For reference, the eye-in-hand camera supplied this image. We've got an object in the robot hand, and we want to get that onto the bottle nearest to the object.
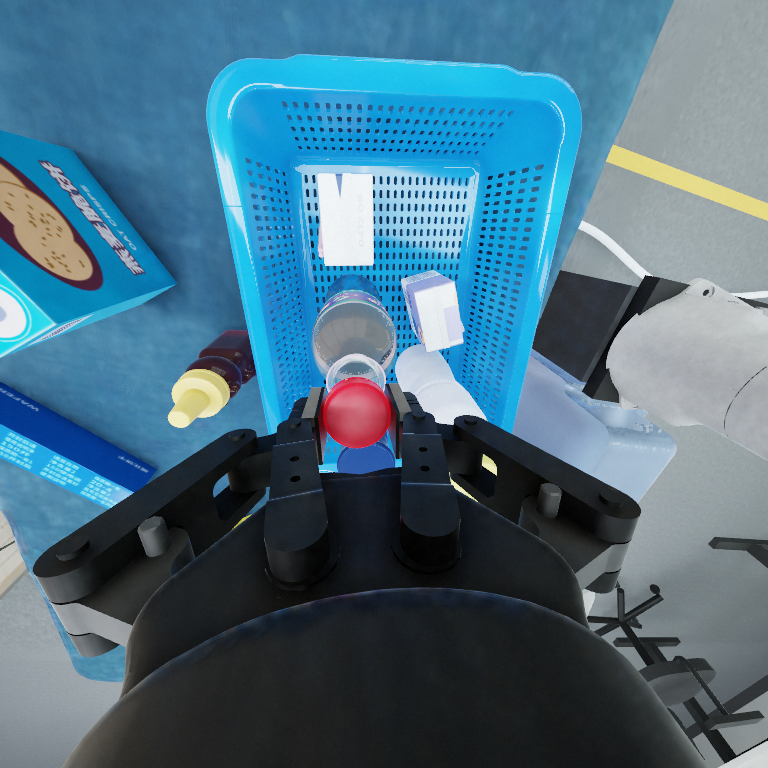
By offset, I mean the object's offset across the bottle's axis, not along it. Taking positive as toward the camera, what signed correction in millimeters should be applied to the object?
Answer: +1.2 mm

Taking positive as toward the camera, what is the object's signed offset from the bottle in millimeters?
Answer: -1.2 mm

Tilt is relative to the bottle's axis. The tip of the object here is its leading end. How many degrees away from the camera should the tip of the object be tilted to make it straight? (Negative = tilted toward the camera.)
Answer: -18°

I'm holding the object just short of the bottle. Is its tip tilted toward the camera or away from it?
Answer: Away from the camera.

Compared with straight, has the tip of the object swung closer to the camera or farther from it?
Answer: farther
